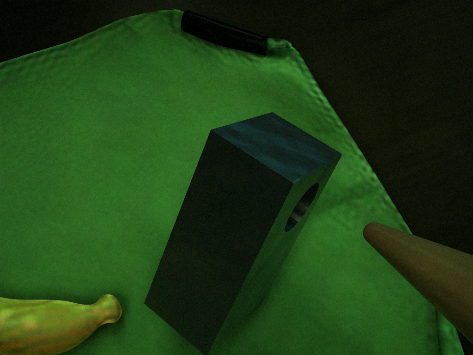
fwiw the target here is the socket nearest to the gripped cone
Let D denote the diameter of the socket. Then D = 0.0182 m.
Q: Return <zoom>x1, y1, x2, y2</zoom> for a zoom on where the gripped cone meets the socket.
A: <zoom>203, 85, 473, 355</zoom>
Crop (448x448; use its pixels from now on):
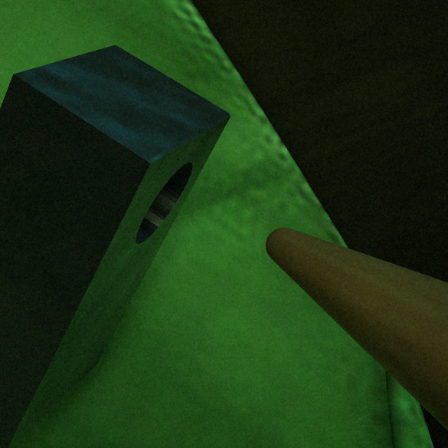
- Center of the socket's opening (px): [164, 203]
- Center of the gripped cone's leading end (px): [268, 235]
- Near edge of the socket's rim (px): [155, 198]
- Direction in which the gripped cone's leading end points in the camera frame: [-0.77, -0.50, 0.39]
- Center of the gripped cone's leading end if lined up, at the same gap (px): [251, 261]
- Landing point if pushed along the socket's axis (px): [180, 178]
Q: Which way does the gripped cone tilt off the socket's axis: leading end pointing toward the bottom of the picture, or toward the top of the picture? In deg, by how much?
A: Down, 1°
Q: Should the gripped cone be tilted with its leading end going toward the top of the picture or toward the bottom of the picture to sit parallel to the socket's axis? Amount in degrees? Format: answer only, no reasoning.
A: Up, 1°
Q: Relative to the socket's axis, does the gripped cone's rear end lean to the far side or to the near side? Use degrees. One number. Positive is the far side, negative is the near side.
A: -4
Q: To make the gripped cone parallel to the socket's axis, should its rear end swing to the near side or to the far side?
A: Far side
